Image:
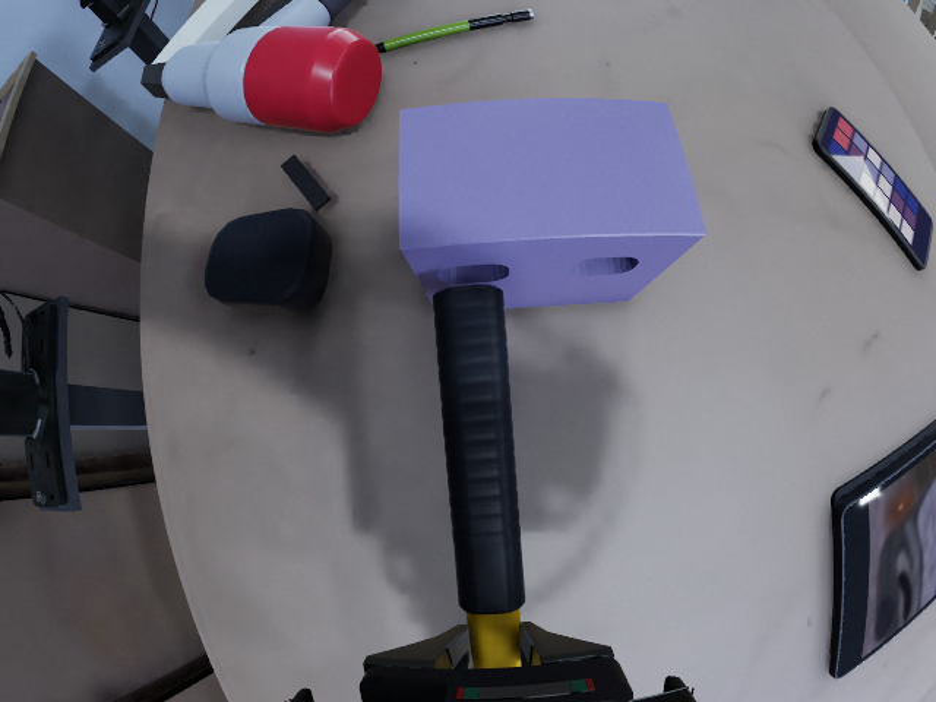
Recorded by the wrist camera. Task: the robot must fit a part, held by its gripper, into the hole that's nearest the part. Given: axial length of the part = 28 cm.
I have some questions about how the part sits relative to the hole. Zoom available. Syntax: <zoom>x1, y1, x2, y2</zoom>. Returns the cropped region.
<zoom>290, 230, 630, 570</zoom>
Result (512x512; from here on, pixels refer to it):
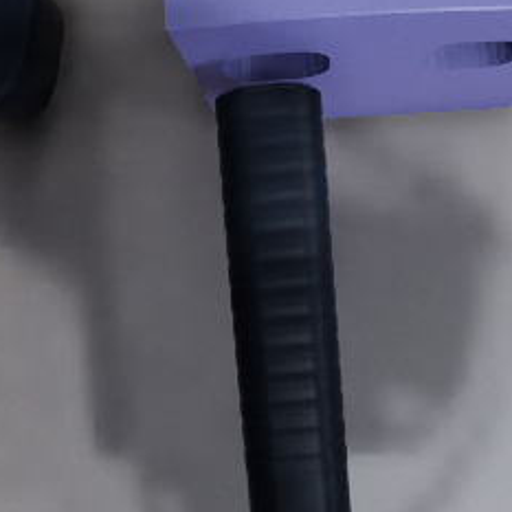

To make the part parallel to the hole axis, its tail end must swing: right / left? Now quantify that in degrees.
Left, 1°

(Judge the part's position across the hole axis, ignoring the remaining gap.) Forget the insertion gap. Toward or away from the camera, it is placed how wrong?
Too much toward the camera

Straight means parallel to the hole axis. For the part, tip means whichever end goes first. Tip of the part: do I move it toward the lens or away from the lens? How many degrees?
Away from the lens, 2°

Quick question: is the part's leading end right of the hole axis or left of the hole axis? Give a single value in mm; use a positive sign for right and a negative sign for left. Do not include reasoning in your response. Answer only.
-3.4

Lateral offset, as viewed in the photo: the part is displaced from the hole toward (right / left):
Left
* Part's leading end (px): (267, 91)
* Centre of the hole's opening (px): (277, 67)
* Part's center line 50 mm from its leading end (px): (282, 275)
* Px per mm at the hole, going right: 3.6

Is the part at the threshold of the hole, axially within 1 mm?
No
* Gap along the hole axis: 7.8 mm
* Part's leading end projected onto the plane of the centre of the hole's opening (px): (265, 64)
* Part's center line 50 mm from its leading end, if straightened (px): (279, 276)
